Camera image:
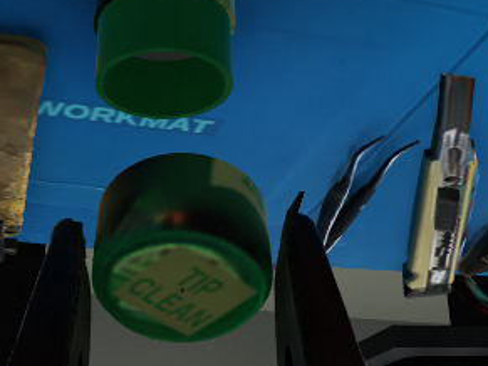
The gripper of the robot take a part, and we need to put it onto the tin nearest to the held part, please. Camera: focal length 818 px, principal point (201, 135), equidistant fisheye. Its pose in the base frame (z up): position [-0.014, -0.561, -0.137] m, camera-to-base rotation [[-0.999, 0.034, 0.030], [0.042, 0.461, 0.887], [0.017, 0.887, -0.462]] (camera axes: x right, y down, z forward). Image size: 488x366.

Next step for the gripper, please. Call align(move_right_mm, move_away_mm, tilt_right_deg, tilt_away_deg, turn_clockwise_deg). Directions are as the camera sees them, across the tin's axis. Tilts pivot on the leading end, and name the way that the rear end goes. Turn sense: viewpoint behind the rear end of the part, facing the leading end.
align(-3.3, -1.5, 1, 27, 0)
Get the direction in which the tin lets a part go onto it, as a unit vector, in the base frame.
[0.00, 0.00, -1.00]
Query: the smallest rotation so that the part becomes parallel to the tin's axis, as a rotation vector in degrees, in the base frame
[-27, 1, 0]
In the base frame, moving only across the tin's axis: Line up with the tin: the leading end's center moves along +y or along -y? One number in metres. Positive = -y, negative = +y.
0.0017
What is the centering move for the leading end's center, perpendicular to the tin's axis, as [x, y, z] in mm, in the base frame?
[3.2, -1.7, 0.0]
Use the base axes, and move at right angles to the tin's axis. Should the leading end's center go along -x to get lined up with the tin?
No
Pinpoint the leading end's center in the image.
(182, 220)
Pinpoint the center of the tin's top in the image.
(164, 86)
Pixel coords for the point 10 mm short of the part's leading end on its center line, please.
(182, 259)
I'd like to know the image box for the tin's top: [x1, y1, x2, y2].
[94, 47, 233, 119]
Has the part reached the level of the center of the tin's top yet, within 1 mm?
No
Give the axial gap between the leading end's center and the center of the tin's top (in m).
0.0266 m
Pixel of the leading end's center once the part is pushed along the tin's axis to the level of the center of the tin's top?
(181, 90)
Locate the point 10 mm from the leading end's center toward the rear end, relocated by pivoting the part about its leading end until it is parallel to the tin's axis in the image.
(182, 274)
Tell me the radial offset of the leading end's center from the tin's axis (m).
0.0036 m
